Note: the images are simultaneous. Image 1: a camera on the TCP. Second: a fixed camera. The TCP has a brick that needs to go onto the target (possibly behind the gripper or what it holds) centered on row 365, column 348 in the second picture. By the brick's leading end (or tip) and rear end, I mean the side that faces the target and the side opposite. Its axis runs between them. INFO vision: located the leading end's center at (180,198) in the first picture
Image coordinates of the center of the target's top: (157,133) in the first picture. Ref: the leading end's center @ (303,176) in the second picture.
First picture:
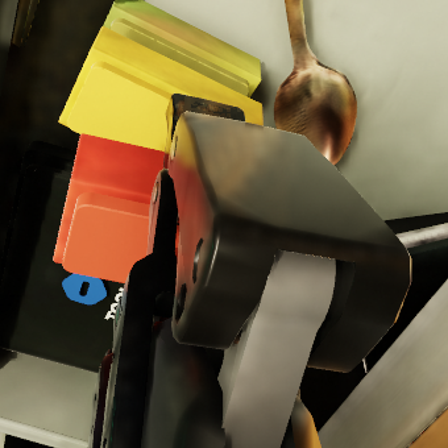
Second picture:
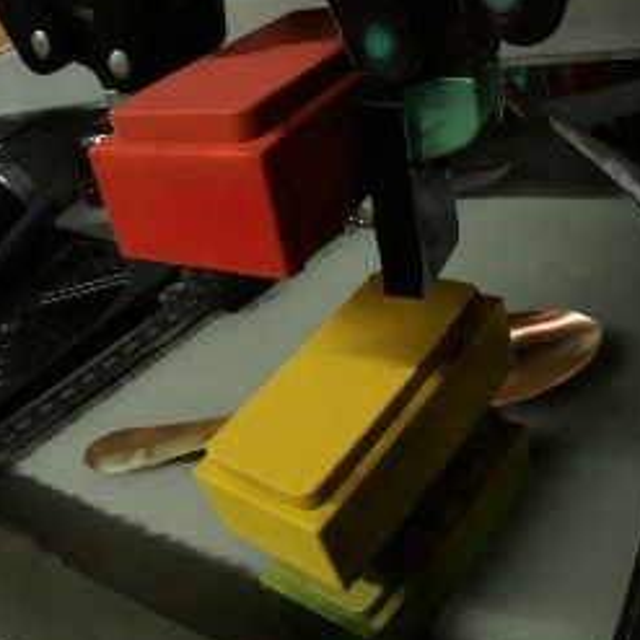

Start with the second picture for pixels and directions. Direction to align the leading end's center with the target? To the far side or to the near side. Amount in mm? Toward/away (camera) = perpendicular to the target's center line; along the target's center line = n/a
Near side, 9.9 mm
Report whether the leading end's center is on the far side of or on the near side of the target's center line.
Far side
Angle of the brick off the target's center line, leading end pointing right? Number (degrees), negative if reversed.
-8
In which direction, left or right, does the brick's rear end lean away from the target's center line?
Right
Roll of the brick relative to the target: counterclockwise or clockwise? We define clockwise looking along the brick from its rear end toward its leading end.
Counterclockwise
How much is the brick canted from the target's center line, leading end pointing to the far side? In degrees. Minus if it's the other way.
-1
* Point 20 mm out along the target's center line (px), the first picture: (150,167)
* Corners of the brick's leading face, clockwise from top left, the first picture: (81,131), (306,182), (264,255), (62,213)
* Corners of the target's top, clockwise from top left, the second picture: (377,265), (485,284), (306,501), (196,449)
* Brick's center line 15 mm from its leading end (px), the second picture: (286,96)
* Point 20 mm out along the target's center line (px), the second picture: (318,281)
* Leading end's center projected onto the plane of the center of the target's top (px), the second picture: (356,329)
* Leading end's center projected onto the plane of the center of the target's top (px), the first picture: (189,134)
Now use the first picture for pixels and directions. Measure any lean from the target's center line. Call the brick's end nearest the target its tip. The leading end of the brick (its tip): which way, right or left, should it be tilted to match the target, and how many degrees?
Right, 5°
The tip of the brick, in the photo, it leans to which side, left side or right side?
left
